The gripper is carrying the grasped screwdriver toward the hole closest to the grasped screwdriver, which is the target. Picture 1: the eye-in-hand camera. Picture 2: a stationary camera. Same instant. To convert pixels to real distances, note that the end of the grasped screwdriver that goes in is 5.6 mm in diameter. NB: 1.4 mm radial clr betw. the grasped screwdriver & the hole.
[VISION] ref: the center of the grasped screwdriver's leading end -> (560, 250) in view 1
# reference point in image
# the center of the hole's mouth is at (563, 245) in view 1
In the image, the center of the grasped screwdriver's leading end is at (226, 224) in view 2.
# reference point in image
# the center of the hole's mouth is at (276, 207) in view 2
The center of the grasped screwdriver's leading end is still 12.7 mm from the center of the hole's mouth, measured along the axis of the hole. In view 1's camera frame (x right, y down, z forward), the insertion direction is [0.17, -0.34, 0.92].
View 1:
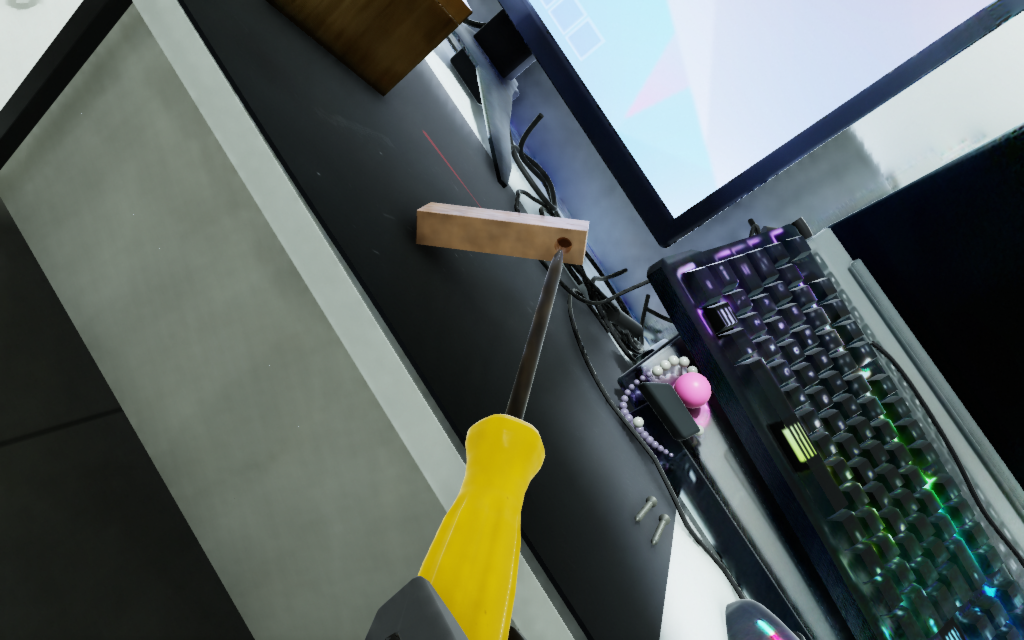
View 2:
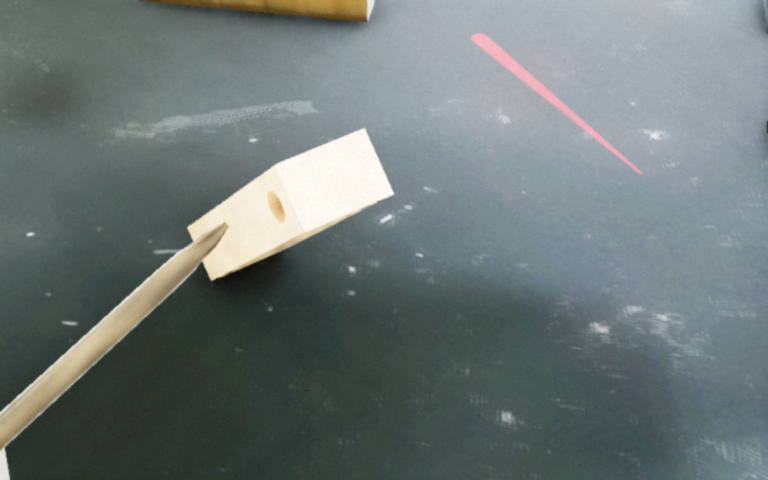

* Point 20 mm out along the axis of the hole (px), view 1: (559, 256)
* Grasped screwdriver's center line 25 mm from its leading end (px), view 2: (147, 296)
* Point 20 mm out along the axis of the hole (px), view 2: (200, 238)
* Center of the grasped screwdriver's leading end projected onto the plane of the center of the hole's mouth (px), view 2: (274, 204)
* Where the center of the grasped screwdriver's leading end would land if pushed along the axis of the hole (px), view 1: (562, 244)

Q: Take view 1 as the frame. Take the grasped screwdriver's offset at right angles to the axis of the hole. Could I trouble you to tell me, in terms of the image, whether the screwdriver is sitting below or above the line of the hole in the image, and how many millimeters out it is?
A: Above, 0.8 mm

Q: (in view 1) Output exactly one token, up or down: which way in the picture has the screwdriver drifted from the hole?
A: up

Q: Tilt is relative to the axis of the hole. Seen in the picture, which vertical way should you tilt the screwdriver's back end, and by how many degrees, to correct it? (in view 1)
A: Up, 18°

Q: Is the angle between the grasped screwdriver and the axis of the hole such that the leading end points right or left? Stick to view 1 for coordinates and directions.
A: Right

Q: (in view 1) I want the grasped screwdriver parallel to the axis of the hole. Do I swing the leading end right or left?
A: Left

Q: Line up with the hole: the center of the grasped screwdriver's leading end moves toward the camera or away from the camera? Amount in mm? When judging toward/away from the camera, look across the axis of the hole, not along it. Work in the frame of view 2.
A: Toward, 0.2 mm
